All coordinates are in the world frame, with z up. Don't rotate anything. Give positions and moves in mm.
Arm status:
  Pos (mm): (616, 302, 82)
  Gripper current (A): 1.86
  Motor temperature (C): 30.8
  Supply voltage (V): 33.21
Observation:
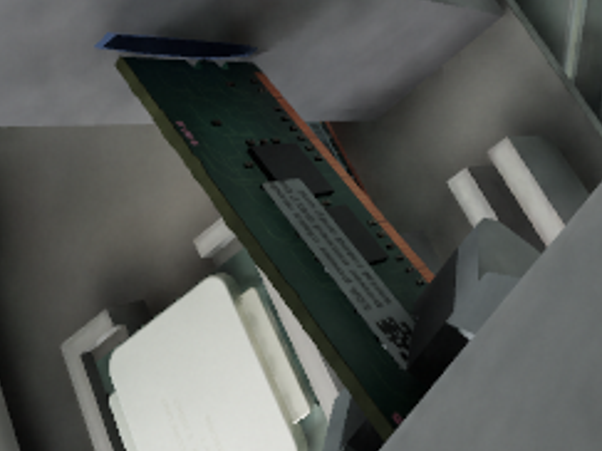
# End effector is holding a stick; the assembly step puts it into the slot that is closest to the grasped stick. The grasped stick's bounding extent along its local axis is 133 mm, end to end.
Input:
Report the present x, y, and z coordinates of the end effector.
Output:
(616, 302, 82)
